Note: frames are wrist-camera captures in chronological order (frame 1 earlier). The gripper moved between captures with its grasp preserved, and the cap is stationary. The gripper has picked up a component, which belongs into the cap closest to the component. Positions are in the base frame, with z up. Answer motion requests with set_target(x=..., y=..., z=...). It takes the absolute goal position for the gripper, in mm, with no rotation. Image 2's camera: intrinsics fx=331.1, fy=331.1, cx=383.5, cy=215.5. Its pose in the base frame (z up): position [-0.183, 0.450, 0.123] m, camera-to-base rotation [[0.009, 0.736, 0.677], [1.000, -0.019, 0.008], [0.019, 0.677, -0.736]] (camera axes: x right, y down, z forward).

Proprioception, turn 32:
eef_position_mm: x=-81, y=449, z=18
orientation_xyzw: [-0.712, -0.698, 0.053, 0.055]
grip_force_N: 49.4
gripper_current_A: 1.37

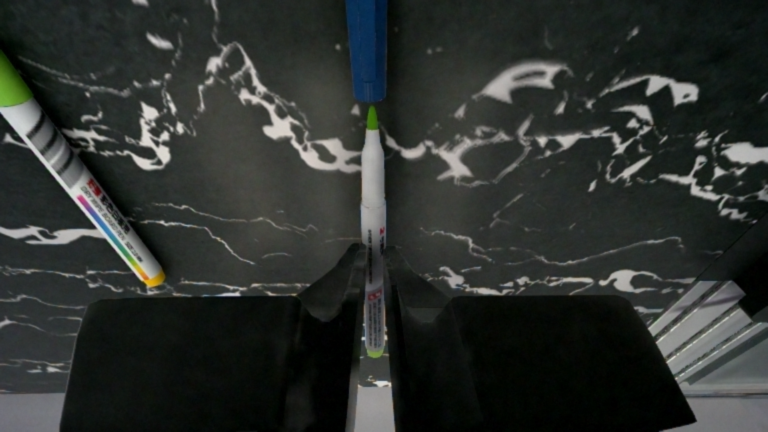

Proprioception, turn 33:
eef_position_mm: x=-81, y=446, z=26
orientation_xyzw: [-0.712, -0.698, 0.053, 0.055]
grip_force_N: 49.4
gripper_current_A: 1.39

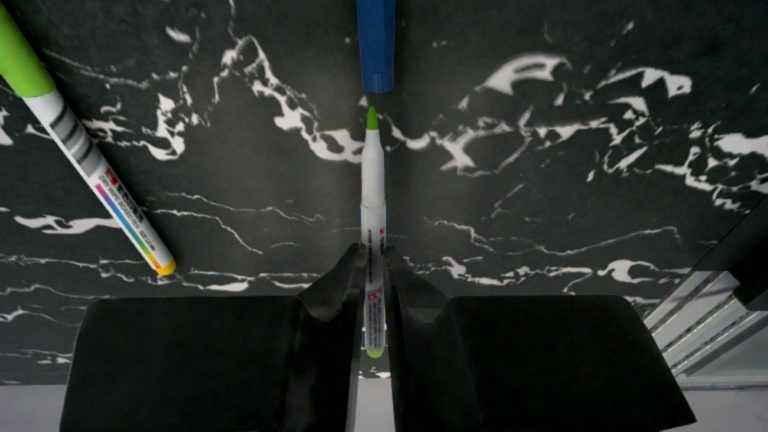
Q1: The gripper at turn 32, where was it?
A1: x=-81, y=449, z=18
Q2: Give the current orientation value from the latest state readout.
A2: [-0.712, -0.698, 0.053, 0.055]
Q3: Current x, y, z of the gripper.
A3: x=-81, y=446, z=26
